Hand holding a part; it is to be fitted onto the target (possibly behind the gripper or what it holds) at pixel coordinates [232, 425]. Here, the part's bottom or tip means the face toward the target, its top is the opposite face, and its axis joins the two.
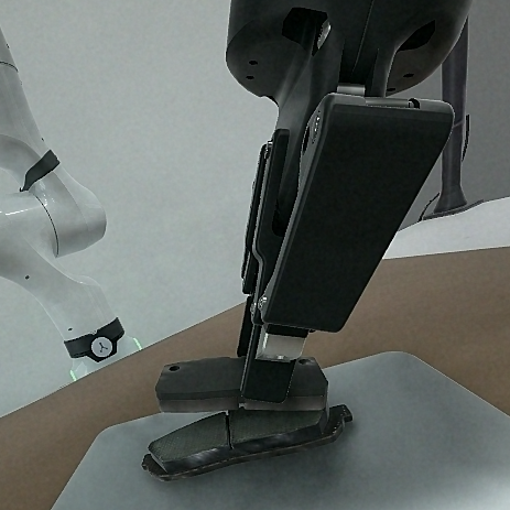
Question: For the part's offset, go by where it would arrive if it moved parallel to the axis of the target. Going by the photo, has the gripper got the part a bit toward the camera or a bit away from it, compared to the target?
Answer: A bit away from the camera, 5.7 mm.
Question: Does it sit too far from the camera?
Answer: Yes.
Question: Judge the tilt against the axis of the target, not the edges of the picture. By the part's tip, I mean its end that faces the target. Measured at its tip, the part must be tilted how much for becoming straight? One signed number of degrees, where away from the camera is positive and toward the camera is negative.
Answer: -5°
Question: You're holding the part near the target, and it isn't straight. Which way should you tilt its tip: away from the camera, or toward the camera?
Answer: toward
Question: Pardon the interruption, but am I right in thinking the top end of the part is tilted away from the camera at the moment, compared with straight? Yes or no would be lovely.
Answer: No
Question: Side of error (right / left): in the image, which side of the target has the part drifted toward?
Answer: Right
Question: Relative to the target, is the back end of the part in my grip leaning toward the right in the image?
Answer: Yes
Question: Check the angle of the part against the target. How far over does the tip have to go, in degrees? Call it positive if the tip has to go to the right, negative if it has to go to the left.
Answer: +13°
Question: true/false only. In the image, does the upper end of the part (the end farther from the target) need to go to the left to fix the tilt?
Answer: true
